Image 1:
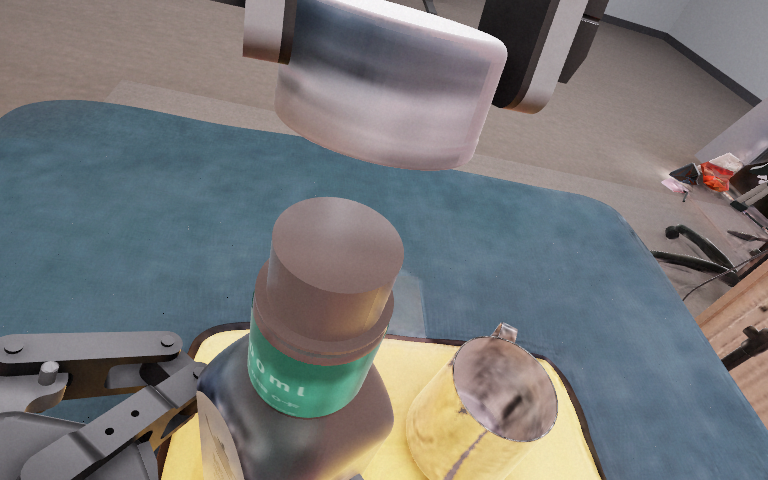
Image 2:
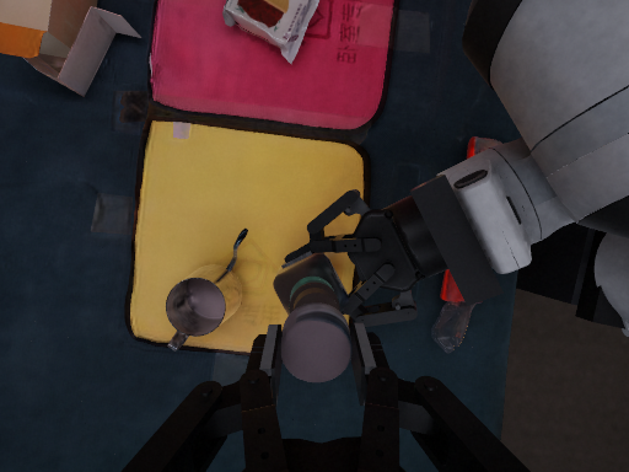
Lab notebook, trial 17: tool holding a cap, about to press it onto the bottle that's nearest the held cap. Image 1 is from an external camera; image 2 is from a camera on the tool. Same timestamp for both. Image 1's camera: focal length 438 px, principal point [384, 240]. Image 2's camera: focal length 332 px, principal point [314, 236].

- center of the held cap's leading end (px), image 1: [375, 126]
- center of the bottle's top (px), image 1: [340, 239]
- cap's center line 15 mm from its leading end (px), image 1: [395, 46]
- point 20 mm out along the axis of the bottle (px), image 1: [358, 172]
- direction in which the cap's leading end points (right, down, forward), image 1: [-0.24, 0.82, 0.51]
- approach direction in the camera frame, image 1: [-0.26, 0.70, 0.67]
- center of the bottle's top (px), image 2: [316, 315]
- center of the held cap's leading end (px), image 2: [315, 333]
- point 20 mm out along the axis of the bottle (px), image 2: [317, 324]
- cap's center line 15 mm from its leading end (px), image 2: [316, 347]
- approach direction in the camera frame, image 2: [-0.04, -0.03, 1.00]
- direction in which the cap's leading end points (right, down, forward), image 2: [-0.02, -0.23, 0.97]
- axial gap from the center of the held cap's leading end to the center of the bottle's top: 30 mm
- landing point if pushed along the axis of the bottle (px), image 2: [314, 318]
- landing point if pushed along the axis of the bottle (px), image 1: [345, 234]
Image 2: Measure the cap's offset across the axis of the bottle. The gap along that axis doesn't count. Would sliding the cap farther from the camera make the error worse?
Yes
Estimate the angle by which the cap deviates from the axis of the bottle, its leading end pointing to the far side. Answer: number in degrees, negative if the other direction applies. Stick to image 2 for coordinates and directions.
-11
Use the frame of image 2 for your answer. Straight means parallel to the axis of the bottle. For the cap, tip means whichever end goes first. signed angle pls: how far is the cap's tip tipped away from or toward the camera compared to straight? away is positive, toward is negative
-11°
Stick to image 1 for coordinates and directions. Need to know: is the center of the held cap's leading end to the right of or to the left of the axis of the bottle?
right
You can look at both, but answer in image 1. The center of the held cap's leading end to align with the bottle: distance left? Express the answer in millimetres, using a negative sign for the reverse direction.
+1
